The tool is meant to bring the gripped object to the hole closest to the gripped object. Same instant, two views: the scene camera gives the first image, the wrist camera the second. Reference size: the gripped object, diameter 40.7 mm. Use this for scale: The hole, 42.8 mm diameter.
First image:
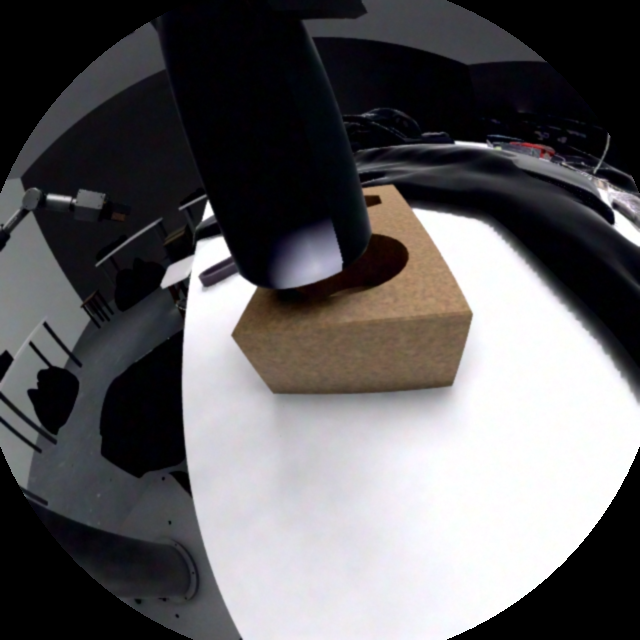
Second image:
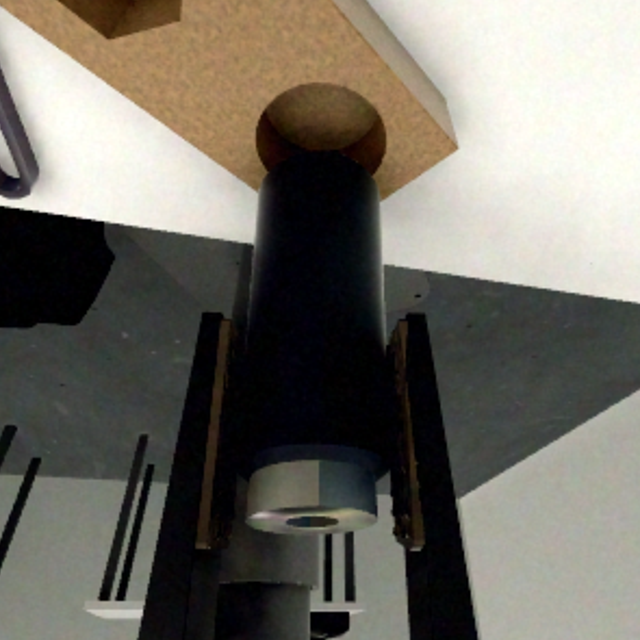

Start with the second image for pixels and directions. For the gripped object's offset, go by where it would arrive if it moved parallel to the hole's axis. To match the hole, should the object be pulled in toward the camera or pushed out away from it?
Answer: Pulled in
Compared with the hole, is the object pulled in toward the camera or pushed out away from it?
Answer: Pushed out
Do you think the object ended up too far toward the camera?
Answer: No
